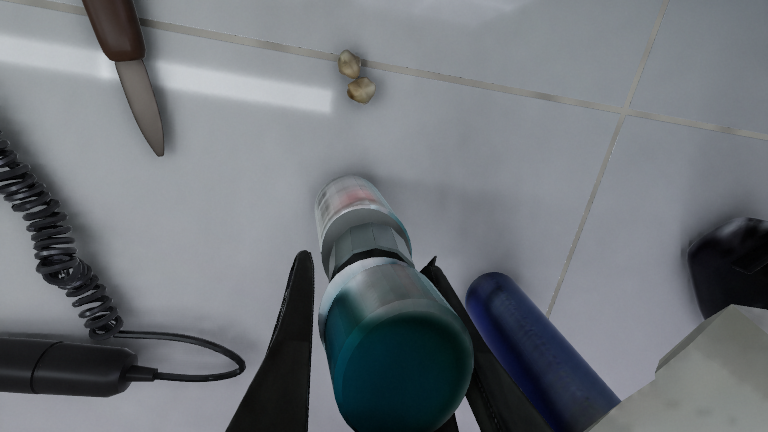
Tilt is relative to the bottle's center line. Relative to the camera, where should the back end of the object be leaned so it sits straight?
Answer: Away from the camera
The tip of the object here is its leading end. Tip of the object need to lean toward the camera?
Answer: Yes
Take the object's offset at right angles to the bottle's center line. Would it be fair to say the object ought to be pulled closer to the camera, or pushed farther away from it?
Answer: pulled
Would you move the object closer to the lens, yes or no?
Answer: Yes
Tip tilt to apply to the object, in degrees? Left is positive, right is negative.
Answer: -5.9°
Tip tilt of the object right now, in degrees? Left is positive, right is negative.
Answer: +5.9°
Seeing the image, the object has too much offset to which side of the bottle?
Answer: The left
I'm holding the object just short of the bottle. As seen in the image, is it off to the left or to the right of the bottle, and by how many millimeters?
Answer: To the left, 0.9 mm
